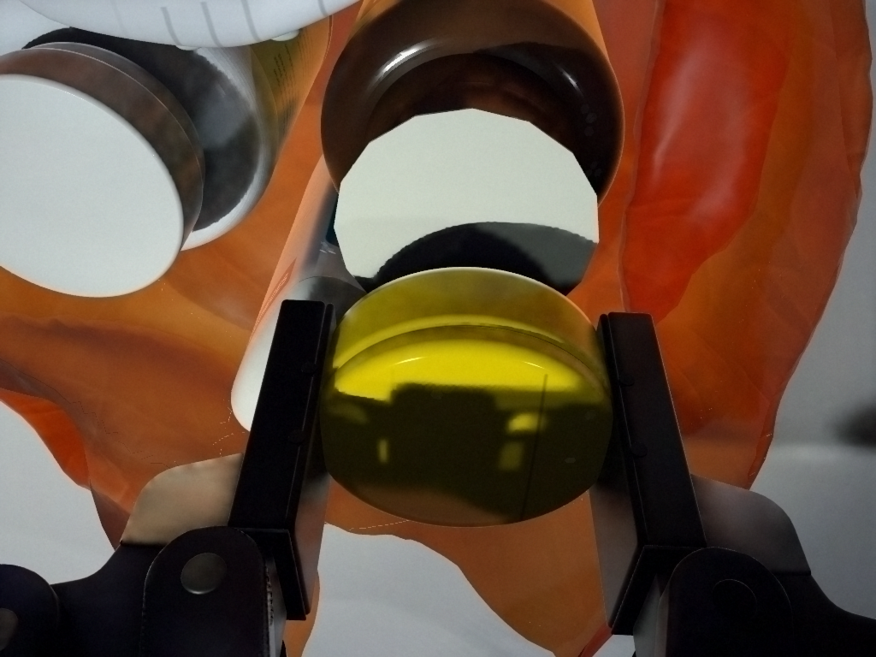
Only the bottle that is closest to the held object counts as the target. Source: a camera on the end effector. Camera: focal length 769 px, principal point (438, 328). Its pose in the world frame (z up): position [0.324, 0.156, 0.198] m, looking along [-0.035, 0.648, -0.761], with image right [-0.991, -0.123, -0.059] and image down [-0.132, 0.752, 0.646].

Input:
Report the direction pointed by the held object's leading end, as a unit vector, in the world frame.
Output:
[0.04, -0.08, -1.00]
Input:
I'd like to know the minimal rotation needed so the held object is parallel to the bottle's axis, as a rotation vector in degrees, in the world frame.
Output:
[4, 2, 0]
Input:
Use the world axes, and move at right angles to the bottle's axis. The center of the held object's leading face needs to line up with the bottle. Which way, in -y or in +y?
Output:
-y
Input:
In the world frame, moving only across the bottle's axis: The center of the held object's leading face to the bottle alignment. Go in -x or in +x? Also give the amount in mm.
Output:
+x, 2.7 mm
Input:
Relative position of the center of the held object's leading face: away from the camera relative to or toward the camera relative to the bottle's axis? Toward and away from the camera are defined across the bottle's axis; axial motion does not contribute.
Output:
away
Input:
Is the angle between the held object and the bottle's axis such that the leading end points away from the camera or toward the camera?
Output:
toward
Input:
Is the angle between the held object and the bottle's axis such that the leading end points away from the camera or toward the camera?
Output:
toward
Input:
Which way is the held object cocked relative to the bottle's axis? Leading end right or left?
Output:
left
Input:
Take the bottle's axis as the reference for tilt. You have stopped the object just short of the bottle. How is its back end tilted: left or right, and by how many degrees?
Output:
Right, 2°
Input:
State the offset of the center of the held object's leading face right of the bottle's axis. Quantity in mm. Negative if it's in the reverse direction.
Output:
0.9
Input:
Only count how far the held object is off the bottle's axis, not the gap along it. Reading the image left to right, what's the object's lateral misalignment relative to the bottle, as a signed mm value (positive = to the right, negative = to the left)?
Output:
+0.9 mm
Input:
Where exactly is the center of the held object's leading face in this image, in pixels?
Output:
(464, 371)
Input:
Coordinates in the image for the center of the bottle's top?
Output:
(465, 234)
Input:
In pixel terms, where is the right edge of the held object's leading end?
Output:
(601, 375)
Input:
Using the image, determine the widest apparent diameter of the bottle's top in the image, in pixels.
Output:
264 px
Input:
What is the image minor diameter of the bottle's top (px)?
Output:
222 px
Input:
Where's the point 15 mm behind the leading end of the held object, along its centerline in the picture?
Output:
(463, 456)
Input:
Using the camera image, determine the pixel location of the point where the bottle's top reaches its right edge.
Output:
(599, 240)
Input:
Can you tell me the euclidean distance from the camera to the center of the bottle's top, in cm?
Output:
10.8 cm
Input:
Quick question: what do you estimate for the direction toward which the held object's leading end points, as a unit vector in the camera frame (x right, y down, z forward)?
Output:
[0.03, -0.71, 0.71]
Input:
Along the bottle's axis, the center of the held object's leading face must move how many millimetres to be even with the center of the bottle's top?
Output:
9.0 mm
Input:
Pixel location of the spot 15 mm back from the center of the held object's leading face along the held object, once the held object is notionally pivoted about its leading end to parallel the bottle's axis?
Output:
(460, 450)
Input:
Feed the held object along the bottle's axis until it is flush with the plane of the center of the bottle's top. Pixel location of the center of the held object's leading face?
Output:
(466, 331)
